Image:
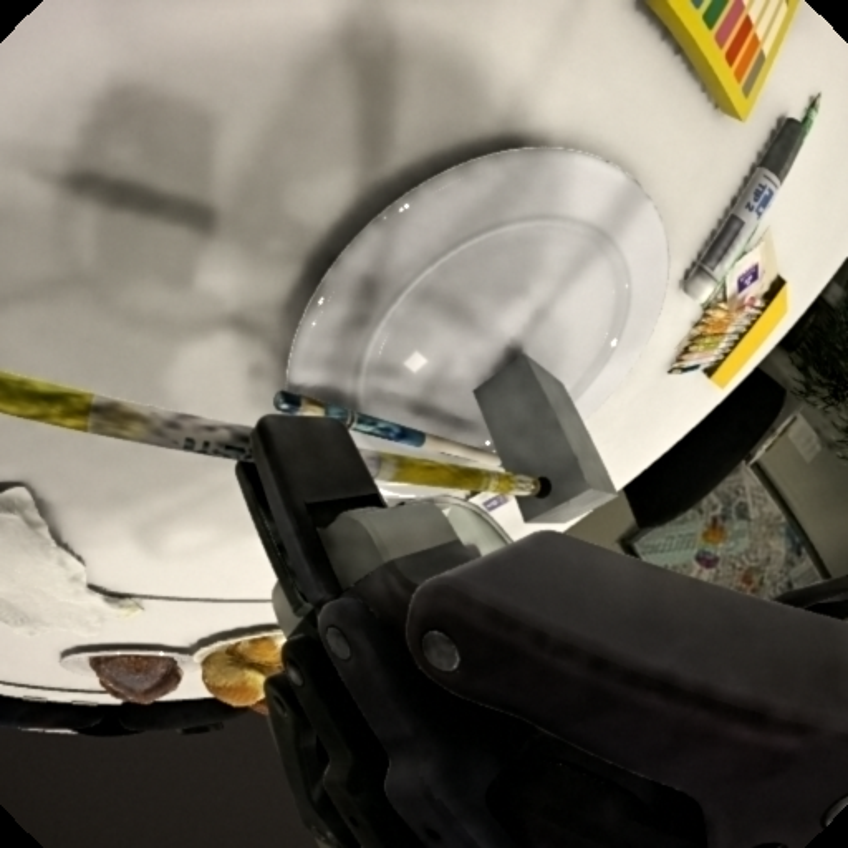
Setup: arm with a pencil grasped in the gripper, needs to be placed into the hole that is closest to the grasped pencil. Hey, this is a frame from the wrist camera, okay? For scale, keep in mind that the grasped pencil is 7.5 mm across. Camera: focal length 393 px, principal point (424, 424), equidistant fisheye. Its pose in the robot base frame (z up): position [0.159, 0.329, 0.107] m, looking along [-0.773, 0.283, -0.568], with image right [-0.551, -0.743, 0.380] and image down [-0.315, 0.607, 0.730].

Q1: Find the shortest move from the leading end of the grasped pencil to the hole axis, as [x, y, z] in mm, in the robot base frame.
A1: [0.0, 0.1, -0.3]
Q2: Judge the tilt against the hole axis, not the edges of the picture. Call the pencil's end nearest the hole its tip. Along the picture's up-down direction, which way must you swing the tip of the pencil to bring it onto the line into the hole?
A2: Downward
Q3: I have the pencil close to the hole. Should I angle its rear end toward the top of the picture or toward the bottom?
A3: Top
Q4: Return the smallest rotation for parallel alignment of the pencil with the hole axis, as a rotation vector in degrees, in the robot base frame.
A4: [0, -3, -6]
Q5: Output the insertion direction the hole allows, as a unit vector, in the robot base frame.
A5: [-0.99, -0.16, 0.00]
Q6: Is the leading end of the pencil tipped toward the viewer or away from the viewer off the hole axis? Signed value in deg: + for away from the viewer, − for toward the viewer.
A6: -6
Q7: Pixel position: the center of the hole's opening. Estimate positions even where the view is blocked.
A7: (541, 487)
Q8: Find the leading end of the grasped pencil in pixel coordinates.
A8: (533, 486)
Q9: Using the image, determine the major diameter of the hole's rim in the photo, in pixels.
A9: 23
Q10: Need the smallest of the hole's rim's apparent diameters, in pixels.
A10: 20
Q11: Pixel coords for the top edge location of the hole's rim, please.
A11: (543, 476)
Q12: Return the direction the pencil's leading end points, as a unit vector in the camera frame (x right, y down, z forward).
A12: [0.74, 0.19, 0.65]
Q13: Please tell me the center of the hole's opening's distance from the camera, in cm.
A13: 15.5 cm
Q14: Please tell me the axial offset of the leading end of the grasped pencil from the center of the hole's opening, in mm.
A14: 7.6
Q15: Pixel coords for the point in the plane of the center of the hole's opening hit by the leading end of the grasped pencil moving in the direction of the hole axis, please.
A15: (542, 488)
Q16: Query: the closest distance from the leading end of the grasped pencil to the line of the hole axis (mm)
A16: 0.3
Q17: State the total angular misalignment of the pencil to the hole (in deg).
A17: 6
